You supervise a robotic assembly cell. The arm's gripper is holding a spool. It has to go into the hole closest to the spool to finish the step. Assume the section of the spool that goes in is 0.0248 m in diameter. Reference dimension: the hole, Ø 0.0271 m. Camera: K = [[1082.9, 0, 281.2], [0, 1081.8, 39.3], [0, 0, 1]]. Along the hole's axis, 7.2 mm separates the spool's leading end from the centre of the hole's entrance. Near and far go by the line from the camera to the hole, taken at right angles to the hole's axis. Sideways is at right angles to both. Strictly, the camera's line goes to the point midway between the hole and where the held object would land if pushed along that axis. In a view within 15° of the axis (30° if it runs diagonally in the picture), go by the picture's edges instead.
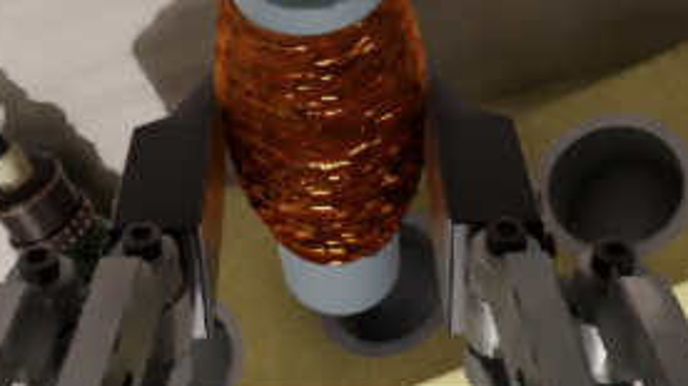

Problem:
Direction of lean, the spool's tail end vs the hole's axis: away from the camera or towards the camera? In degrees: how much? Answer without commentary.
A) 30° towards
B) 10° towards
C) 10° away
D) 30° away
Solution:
B
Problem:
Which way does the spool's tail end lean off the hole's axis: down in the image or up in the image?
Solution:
Up
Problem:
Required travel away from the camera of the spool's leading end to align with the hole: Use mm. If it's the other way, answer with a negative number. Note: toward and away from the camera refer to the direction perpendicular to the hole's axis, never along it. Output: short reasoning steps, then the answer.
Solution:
Leading end at x=341, y=261, hole at x=384, y=280
Gap along the axis ≈ 7.2 mm
Pushed straight in, it lands at x=354, y=274
Its miss has a component of 26.0 px away from the camera
Scale that way ≈ 4.0 px/mm
Offset = 26.0 / 4.0 = 6.5 mm
Final answer: -6.5
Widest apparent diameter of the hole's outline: 128 px
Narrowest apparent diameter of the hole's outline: 110 px
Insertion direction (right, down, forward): [0.46, 0.53, 0.71]
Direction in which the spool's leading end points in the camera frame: [0.09, 0.67, 0.74]
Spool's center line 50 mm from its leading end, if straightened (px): x=223, y=154
